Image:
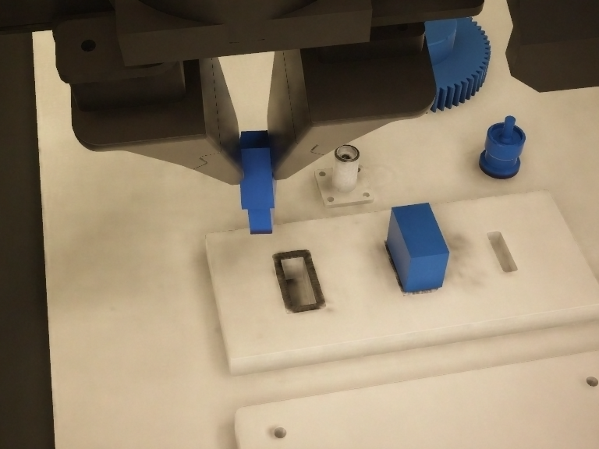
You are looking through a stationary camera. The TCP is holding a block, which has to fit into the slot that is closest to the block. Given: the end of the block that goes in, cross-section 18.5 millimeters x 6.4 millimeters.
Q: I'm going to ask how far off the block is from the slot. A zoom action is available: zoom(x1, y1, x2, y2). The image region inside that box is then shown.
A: zoom(150, 70, 410, 330)
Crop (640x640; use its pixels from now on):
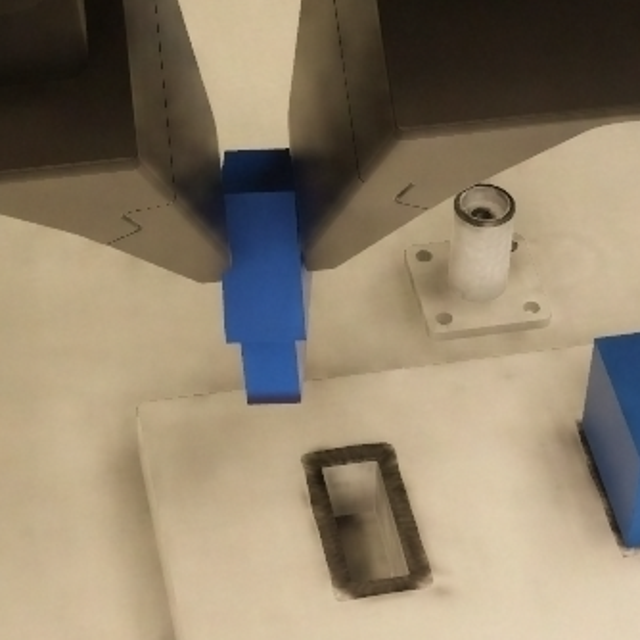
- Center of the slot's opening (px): (365,518)
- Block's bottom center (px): (279,359)
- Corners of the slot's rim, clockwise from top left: (319,464), (378,456), (411,575), (351,583)
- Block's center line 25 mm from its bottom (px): (260,181)
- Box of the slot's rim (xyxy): [319, 456, 411, 583]
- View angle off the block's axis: 55°
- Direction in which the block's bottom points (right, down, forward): [0.07, 0.81, 0.58]
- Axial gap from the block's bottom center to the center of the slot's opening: 1.70 cm
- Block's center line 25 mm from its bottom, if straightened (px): (281,207)
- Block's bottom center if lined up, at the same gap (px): (370,425)
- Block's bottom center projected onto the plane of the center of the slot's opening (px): (277,452)

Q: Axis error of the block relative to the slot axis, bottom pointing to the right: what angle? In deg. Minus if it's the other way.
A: 6

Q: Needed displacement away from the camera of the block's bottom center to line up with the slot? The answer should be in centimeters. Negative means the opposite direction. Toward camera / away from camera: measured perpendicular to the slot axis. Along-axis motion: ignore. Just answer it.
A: -1.03

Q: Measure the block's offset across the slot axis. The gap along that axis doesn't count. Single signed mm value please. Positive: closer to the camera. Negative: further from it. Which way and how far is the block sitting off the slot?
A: -10.3

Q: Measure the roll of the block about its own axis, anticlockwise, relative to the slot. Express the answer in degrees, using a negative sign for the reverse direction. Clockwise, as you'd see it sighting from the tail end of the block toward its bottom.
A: -14

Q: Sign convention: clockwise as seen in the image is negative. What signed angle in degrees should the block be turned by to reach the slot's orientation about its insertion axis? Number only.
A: 14

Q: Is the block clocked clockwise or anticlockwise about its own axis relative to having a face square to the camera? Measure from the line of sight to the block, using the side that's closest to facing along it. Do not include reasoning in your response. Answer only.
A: Clockwise

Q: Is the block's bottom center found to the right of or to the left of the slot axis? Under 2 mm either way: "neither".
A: Left

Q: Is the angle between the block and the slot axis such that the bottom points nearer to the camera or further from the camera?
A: Nearer

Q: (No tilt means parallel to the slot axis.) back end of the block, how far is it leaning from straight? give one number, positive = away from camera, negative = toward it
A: +11°

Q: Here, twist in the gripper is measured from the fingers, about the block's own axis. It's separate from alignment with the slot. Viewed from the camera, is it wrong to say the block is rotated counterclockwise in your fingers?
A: Yes
